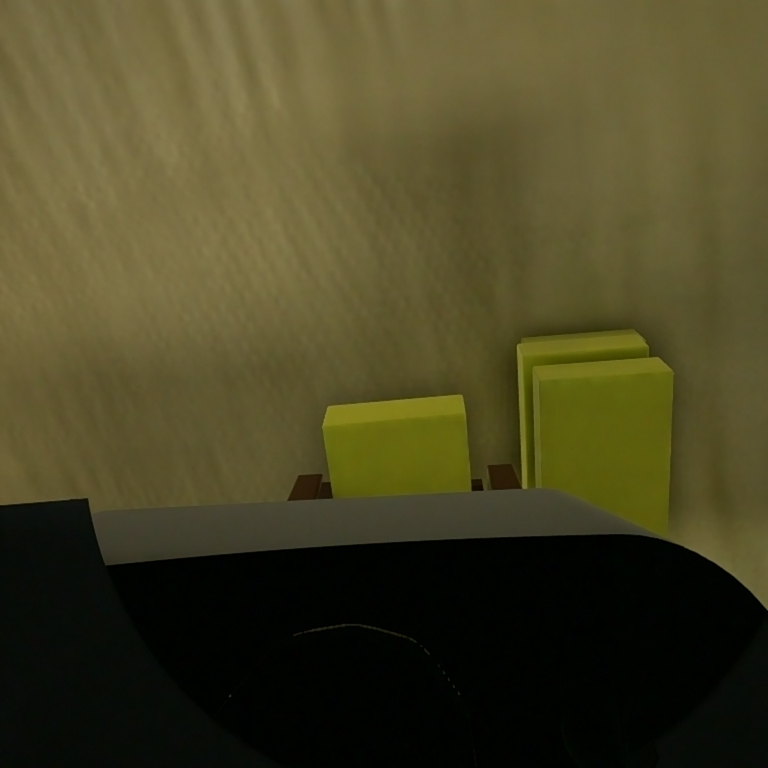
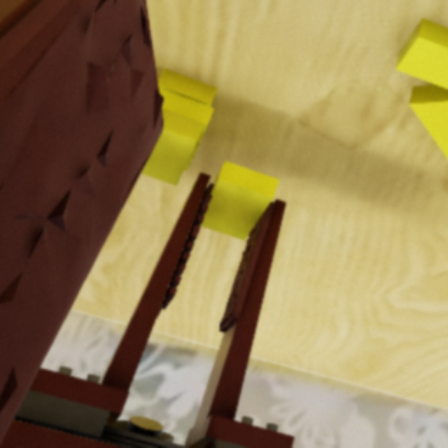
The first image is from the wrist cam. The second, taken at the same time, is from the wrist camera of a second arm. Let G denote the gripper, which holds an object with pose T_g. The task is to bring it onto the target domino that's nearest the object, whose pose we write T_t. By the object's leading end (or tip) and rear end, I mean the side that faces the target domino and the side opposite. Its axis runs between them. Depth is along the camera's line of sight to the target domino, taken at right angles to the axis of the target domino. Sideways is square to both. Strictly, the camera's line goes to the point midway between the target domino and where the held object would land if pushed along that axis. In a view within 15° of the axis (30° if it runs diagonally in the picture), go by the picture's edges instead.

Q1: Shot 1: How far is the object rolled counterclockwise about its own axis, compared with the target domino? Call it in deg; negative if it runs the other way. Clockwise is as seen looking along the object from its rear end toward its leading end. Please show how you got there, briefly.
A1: Across its leading end, its midline runs from (346, 535) to (472, 526)
Matched to the target domino, that would run from (346, 534) to (472, 526)
So it's rolled about 1° counterclockwise
Final answer: 1
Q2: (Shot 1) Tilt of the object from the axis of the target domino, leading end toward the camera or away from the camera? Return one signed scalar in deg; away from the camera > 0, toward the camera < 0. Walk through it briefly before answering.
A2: If it were straight, the object would be seen about 30° from end-on
It's seen about 32° from end-on
Its rear end leans 32 - 30 = 2° away from the camera, so its leading end points toward the camera
Final answer: -2
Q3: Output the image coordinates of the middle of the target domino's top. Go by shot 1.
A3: (605, 508)
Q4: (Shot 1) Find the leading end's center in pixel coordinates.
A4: (409, 530)
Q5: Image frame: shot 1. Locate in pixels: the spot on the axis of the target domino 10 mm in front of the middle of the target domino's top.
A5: (621, 541)
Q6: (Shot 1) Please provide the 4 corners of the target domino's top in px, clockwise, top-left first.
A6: (537, 379), (675, 369), (666, 623), (543, 630)
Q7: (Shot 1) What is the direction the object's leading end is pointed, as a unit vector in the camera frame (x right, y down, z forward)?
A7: [0.04, -0.36, 0.93]
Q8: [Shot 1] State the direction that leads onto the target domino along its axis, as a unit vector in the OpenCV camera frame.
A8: [0.04, -0.33, 0.94]
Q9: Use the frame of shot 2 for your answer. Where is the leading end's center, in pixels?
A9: (238, 194)
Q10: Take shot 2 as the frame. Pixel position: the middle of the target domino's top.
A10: (159, 155)
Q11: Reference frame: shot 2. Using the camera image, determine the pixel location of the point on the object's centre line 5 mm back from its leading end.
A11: (234, 206)
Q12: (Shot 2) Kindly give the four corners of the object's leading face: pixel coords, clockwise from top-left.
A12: (224, 160), (279, 179), (250, 223), (201, 207)
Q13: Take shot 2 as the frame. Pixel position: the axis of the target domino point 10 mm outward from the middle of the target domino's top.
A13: (149, 180)
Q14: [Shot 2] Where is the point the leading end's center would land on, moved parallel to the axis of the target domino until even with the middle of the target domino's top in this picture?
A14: (242, 184)
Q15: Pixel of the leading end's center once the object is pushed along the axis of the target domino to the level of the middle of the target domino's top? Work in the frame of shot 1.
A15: (409, 518)
